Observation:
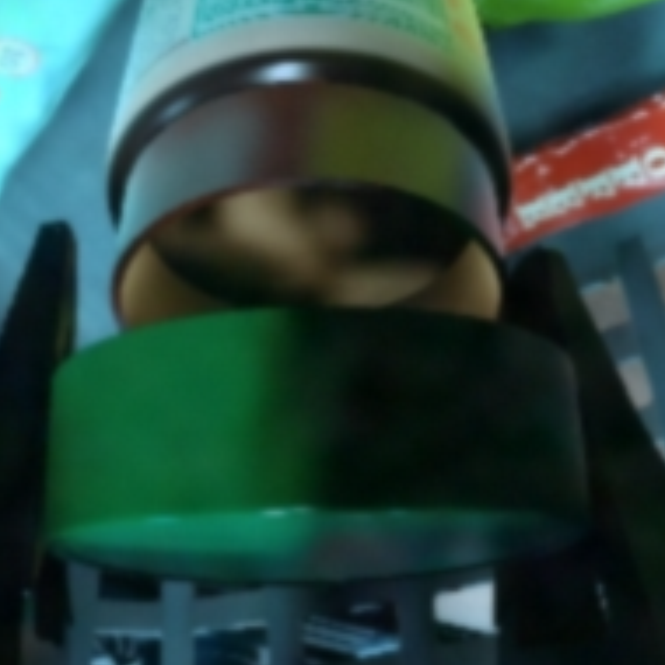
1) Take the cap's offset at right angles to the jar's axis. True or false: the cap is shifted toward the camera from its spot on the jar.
True
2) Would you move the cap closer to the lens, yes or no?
No
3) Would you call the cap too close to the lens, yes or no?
Yes
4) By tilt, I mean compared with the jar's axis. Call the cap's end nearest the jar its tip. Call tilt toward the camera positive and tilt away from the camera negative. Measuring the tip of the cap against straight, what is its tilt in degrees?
+13°
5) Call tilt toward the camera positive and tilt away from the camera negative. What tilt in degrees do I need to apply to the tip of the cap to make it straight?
-13°
